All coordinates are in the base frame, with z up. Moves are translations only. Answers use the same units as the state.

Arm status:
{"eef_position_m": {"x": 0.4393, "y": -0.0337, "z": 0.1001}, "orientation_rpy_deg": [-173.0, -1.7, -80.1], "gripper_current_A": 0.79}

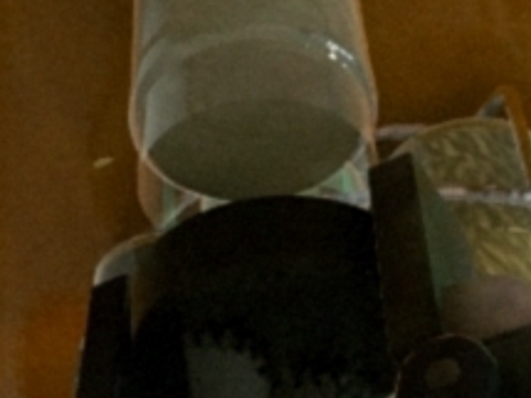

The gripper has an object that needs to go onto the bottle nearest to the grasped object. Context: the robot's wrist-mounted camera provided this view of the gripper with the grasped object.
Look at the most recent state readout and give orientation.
[-173.0, -1.7, -80.1]

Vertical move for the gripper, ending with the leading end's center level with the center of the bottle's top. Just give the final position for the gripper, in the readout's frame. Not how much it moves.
{"x": 0.4393, "y": -0.0337, "z": 0.0678}
